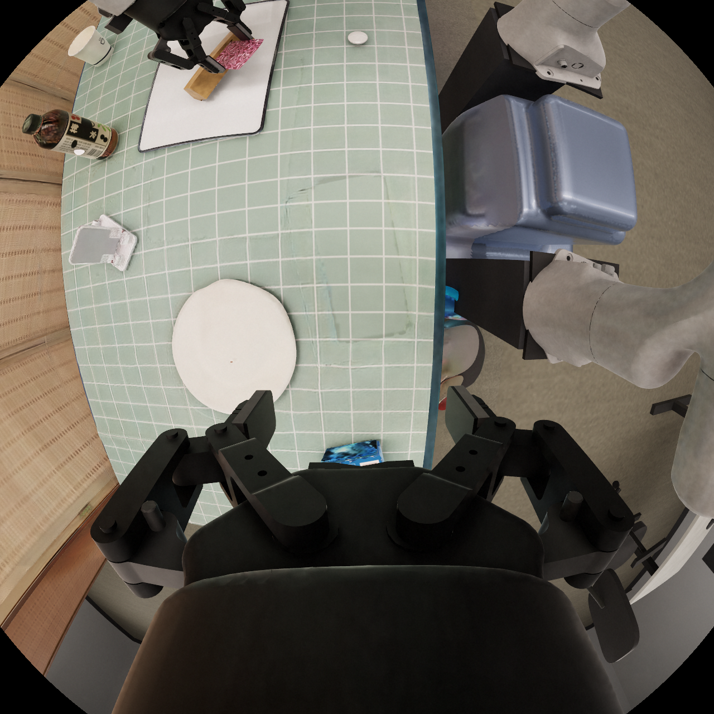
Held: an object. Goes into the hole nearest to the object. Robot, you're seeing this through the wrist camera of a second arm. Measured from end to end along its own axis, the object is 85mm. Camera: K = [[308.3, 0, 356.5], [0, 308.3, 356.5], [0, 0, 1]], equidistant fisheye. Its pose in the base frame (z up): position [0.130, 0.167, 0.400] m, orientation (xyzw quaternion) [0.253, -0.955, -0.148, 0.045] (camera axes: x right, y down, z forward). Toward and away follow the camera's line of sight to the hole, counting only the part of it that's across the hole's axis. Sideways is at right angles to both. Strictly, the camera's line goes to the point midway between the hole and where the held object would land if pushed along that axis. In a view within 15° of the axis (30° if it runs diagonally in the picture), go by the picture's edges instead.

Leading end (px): (218, 55)
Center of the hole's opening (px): (221, 53)
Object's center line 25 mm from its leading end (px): (227, 54)
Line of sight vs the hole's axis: 28°
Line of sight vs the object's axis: 30°
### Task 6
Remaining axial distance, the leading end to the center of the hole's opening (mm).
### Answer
Can't tell exactly at this size: roughly 0 to 10 mm. A closer look would settle it.
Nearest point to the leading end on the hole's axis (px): (222, 53)
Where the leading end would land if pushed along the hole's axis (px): (217, 55)
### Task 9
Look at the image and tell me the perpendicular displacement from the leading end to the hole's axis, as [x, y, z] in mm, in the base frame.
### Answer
[-1.3, -6.2, -2.3]
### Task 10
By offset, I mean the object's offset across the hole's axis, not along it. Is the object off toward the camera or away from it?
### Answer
toward
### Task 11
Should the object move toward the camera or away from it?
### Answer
away
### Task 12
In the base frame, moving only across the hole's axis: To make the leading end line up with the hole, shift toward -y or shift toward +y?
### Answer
-y
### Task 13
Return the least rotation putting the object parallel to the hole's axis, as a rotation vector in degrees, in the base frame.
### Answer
[2, 6, 3]
